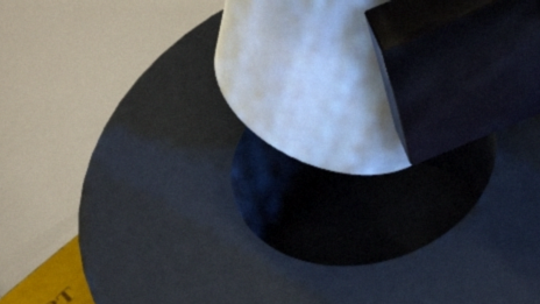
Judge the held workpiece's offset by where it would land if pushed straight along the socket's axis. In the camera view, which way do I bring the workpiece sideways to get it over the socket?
To the right
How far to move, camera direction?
3.5 mm toward the camera.
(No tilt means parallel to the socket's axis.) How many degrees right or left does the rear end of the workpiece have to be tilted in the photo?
29° left.
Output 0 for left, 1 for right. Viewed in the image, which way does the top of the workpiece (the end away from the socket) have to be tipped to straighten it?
0
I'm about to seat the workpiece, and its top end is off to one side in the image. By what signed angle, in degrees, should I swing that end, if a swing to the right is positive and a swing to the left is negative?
-29°
